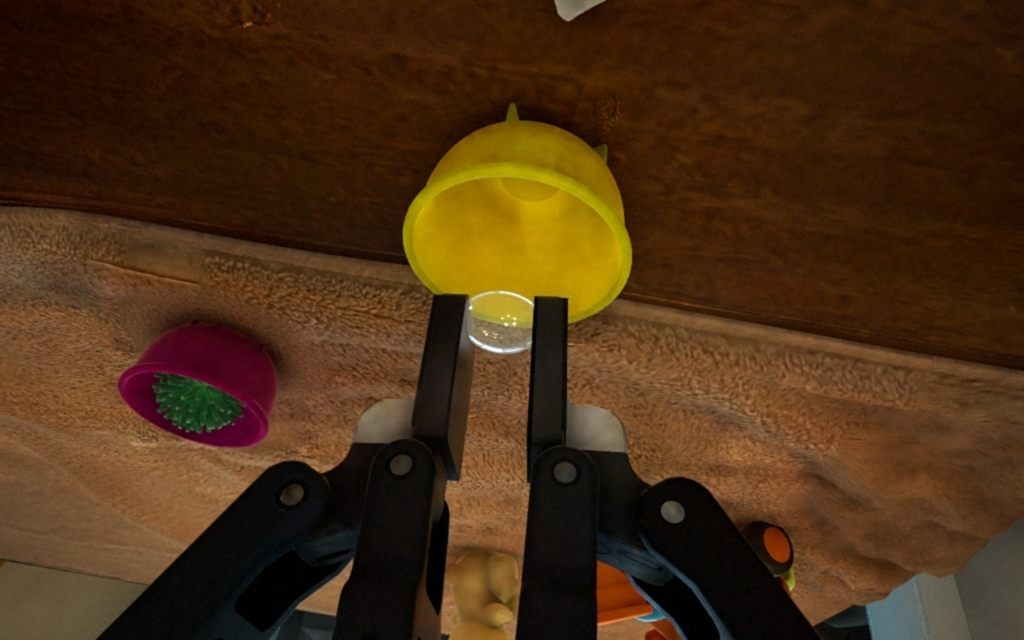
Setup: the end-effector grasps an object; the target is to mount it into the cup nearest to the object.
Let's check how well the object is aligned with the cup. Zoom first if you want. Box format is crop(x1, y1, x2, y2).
crop(360, 70, 730, 440)
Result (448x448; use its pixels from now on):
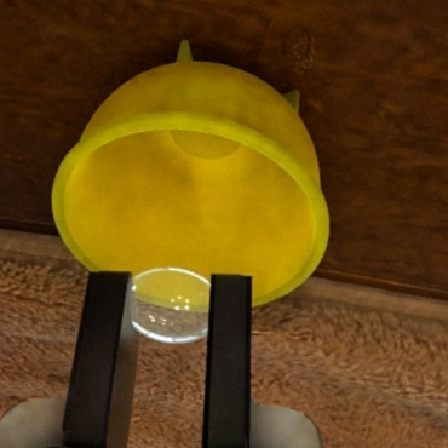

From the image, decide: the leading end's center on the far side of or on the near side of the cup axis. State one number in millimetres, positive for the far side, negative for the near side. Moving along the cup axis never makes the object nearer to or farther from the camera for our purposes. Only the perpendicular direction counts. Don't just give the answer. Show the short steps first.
Leading end at (173, 294), cup at (187, 230)
Gap along the axis ≈ 21.5 mm
Pushed straight in, it lands at (188, 214)
Its miss has a component of 15.6 px to the near side
Scale that way ≈ 3.19 px/mm
Offset = 15.6 / 3.19 = 4.9 mm
Answer: -4.9

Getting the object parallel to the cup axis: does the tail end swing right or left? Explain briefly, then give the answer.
Leading end at (173, 294)
10 mm back along its center line: (169, 335)
If it were straight, that would be at (165, 336)
The difference has a component of 3.8 px right
At about 5.38 px/mm, that's 3.8 / 5.38 = 0.7 mm
Its tail end leans asin(0.7 / 10) = 4° that way, so its leading end points left
Answer: Left

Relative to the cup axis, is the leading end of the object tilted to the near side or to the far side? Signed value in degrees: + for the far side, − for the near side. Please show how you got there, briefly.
Leading end at (173, 294)
10 mm back along its center line: (169, 335)
If it were straight, that would be at (165, 336)
The difference has a component of 1.8 px to the near side
At about 3.0 px/mm, that's 1.8 / 3.0 = 0.6 mm
Its tail end leans asin(0.6 / 10) = 3° that way, so its leading end points to the far side
Answer: 3
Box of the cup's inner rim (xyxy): [63, 130, 315, 306]
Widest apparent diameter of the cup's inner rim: 256 px
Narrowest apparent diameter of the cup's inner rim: 172 px
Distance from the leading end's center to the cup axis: 4.9 mm
